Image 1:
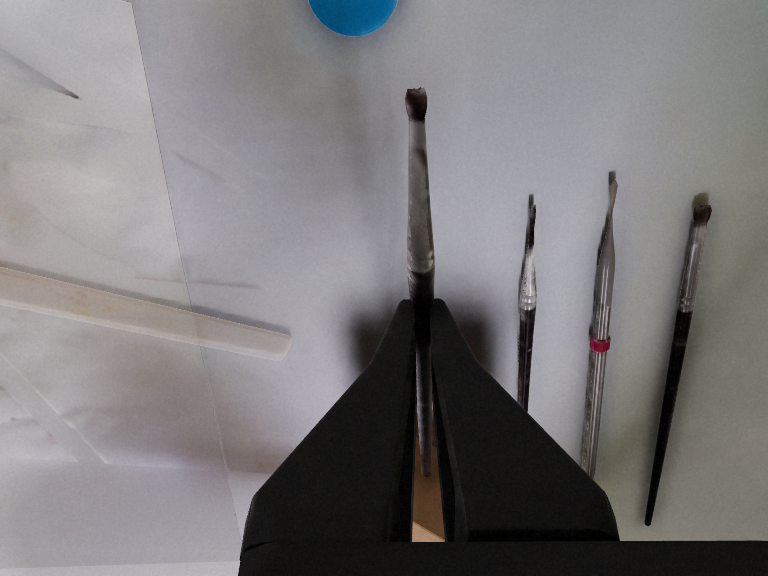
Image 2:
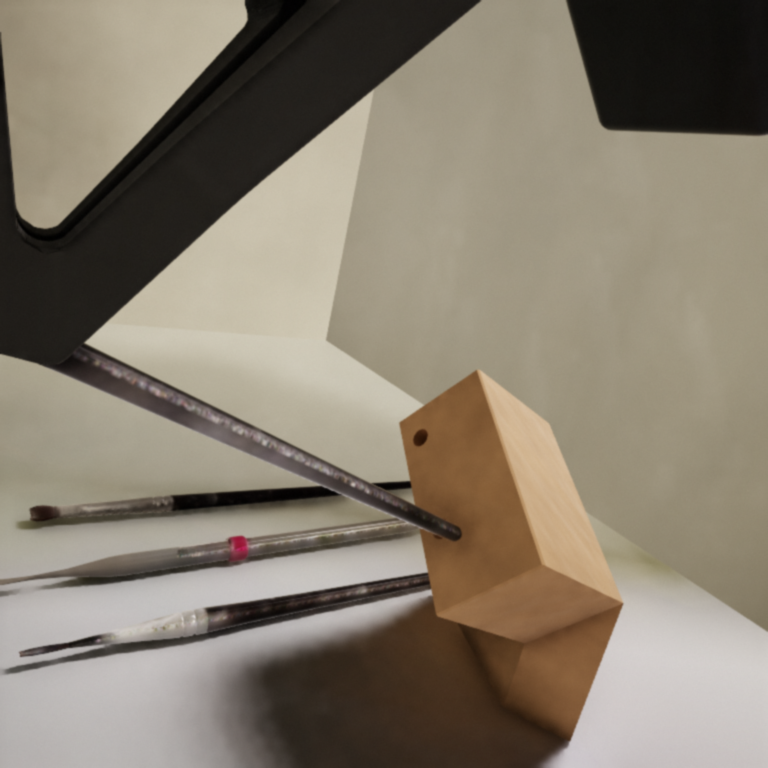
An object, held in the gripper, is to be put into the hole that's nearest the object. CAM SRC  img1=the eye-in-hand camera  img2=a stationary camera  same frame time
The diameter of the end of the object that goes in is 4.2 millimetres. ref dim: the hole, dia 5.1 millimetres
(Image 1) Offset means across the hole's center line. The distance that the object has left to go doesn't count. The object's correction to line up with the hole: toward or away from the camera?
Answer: Away

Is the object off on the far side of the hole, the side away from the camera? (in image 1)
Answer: No

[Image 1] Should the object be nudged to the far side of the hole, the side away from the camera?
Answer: Yes

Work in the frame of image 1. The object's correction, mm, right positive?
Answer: 6.2 mm
